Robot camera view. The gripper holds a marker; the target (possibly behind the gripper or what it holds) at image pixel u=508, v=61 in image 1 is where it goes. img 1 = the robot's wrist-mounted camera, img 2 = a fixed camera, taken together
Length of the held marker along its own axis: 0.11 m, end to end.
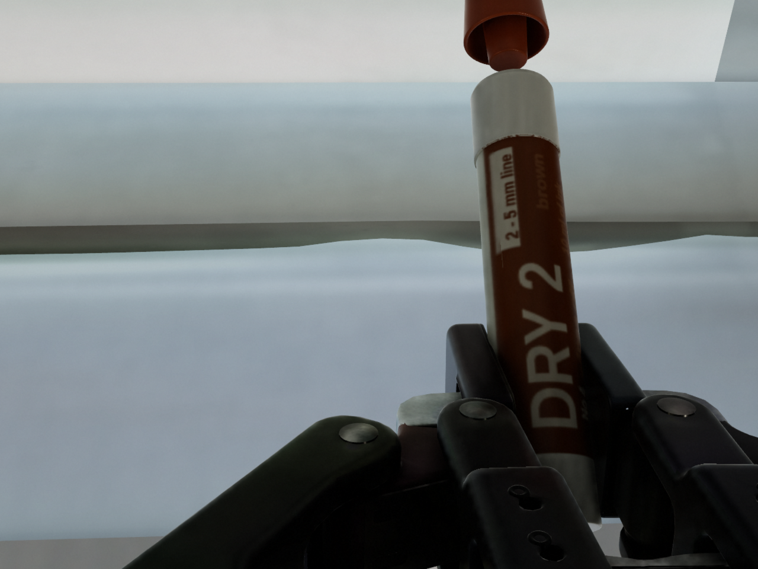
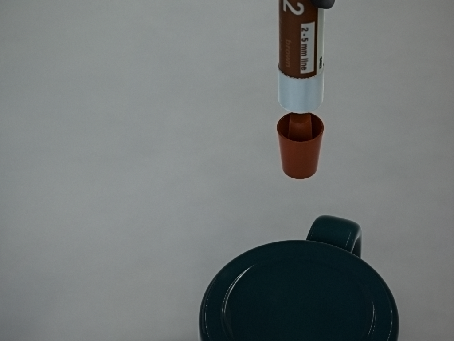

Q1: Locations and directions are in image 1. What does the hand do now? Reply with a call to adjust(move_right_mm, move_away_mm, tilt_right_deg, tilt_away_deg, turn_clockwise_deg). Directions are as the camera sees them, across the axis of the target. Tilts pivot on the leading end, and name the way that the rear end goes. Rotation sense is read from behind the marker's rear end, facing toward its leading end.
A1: adjust(0.1, 0.1, 0, 5, 0)
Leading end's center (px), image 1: (511, 93)
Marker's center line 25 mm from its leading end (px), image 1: (520, 194)
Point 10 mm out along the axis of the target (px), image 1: (512, 101)
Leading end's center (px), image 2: (300, 100)
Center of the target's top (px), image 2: (300, 116)
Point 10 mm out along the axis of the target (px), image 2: (300, 97)
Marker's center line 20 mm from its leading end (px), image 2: (301, 58)
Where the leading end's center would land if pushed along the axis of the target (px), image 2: (300, 116)
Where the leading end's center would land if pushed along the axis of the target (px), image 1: (507, 61)
